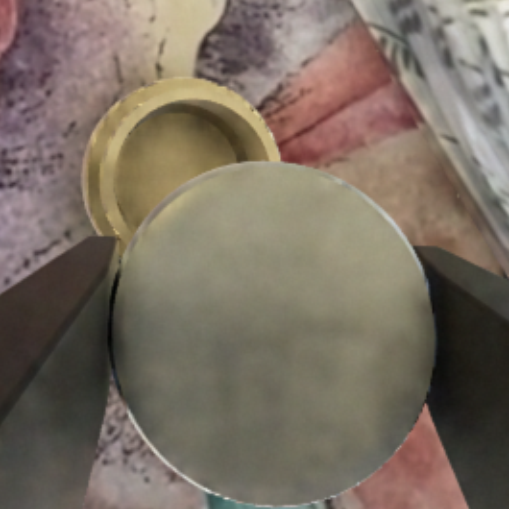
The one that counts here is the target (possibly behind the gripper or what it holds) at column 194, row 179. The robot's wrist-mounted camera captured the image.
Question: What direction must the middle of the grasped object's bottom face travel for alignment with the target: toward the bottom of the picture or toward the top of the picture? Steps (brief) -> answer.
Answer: Leading end at (264, 316), target at (194, 179)
Gap along the axis ≈ 40.3 mm
Pushed straight on, it lands at (197, 269)
Its miss has a component of 89.3 px toward the bottom of the picture
Scale that way ≈ 5.67 px/mm
Offset = 89.3 / 5.67 = 15.7 mm
=> Up
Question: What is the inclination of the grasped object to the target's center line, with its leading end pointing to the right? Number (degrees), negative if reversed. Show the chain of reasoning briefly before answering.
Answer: Leading end at (264, 316)
10 mm back along its center line: (274, 334)
If it were straight, that would be at (291, 334)
The difference has a component of 16.2 px to the left
At about 8.29 px/mm, that's 16.2 / 8.29 = 2.0 mm
Its tail end leans asin(2.0 / 10) = 12° that way, so its leading end points to the right
=> 12
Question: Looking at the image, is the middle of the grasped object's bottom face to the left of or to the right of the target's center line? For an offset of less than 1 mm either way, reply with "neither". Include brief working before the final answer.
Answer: Leading end at (264, 316), target at (194, 179)
Gap along the axis ≈ 40.3 mm
Pushed straight on, it lands at (197, 269)
Its miss has a component of 2.3 px to the right
Scale that way ≈ 5.39 px/mm
Offset = 2.3 / 5.39 = 0.4 mm
=> neither
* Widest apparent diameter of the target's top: 188 px
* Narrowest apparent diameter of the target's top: 179 px
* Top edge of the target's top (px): (193, 87)
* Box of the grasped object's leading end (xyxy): [111, 160, 419, 482]
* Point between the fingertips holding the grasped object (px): (247, 278)
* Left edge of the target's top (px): (101, 180)
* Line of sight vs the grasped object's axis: 13°
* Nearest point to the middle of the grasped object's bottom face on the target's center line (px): (259, 191)
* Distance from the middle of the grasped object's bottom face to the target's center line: 15.8 mm
